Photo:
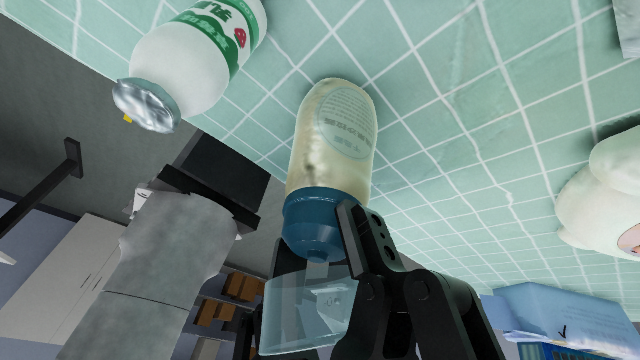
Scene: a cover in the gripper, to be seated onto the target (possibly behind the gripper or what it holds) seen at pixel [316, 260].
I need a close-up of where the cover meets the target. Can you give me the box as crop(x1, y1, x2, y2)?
crop(230, 210, 380, 360)
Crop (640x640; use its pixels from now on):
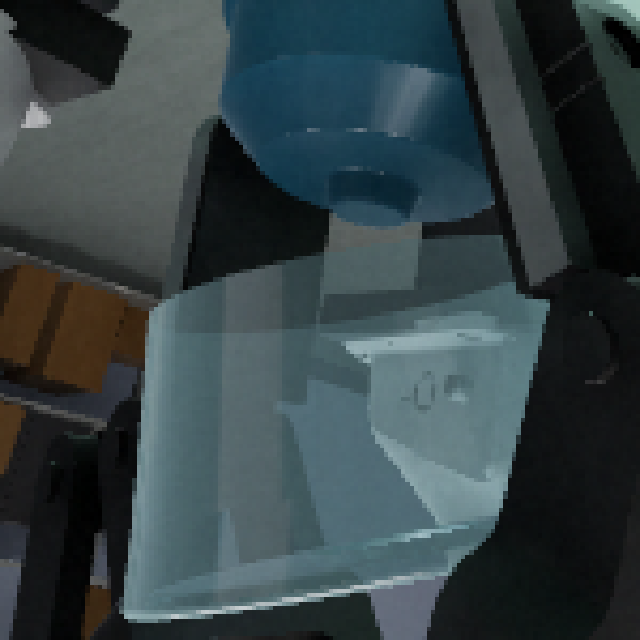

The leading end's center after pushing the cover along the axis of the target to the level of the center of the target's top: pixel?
(370, 215)

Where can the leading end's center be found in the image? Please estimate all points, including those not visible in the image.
(358, 289)

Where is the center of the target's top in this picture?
(367, 215)

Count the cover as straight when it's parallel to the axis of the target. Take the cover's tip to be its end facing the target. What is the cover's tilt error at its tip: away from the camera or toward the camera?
The tip is off by 5° toward the camera.

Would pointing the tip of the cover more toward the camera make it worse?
Yes

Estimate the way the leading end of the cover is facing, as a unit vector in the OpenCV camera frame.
[-0.16, -0.84, 0.52]

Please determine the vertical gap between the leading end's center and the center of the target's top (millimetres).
9

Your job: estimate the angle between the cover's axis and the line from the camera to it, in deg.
81
